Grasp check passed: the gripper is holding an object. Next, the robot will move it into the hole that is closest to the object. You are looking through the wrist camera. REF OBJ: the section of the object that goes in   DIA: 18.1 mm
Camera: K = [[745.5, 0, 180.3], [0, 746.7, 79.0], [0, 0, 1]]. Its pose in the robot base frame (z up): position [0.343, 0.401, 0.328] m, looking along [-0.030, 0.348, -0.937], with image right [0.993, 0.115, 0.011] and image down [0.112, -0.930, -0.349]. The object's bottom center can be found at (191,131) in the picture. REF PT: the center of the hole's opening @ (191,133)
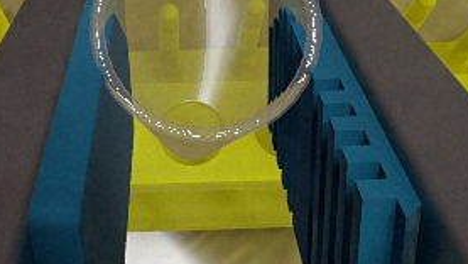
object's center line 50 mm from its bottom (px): (192,121)
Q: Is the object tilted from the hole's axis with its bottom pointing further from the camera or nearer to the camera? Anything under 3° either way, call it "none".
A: further
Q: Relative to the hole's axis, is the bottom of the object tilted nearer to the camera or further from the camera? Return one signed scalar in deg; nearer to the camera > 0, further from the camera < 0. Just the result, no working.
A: -14
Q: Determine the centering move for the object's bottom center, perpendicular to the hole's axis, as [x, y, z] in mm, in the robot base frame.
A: [0.2, 2.3, 0.0]
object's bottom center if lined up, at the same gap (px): (192,124)
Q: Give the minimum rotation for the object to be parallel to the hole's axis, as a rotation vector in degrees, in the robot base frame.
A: [-14, -1, 0]
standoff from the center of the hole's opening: 10 mm
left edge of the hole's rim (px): (158,130)
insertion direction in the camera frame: [-0.01, 0.35, 0.94]
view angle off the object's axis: 3°
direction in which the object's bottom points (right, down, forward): [0.01, 0.12, 0.99]
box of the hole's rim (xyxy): [159, 102, 224, 165]
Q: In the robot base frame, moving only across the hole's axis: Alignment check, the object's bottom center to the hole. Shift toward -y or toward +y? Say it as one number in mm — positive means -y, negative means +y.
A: -2
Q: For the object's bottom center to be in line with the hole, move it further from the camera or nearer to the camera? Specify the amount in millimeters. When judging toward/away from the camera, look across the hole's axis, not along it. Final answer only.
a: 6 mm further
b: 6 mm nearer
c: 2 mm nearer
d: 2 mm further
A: d
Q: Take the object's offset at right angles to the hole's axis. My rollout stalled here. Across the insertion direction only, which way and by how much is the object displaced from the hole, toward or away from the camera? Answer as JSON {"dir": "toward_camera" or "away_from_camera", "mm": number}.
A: {"dir": "toward_camera", "mm": 2}
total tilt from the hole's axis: 14°
